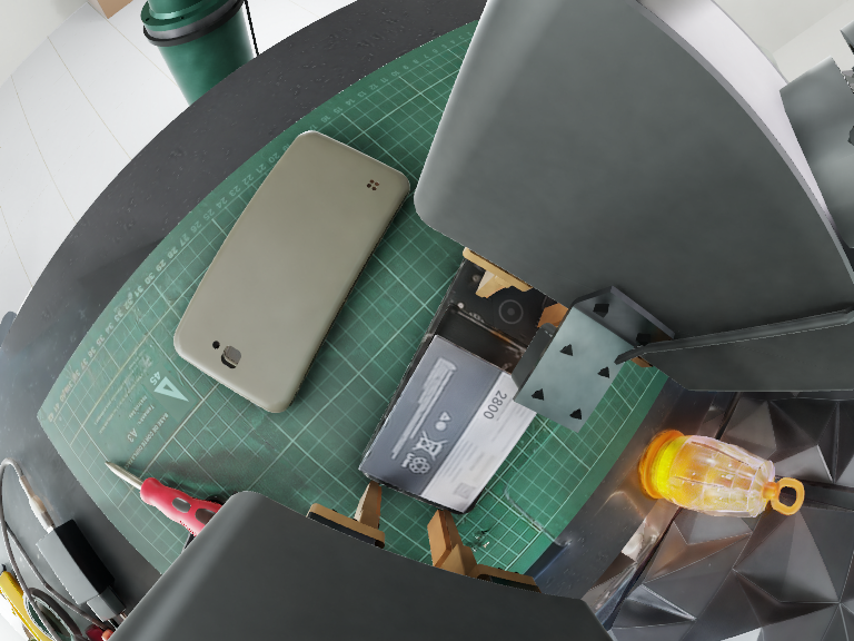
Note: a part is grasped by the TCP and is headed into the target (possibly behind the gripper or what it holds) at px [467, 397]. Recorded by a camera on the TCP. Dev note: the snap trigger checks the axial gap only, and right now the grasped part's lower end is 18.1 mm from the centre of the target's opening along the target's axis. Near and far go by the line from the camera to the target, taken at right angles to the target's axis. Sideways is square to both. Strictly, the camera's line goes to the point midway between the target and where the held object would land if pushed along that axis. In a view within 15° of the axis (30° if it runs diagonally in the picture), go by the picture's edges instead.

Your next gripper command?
Tilt the part's back end 20° up in the image, pivoting on its leading end. Shift the part 19.1 mm up in the image and 5.1 mm farther from the camera. Then push it straight in.
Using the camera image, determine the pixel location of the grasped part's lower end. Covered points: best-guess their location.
(451, 433)
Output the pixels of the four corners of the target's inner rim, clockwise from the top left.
(450, 301), (545, 355), (482, 487), (378, 441)
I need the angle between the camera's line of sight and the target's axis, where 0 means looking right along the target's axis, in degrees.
18°
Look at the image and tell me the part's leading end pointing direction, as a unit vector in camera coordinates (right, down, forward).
[0.00, -0.18, 0.98]
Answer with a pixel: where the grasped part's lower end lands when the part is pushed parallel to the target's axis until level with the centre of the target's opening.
(442, 426)
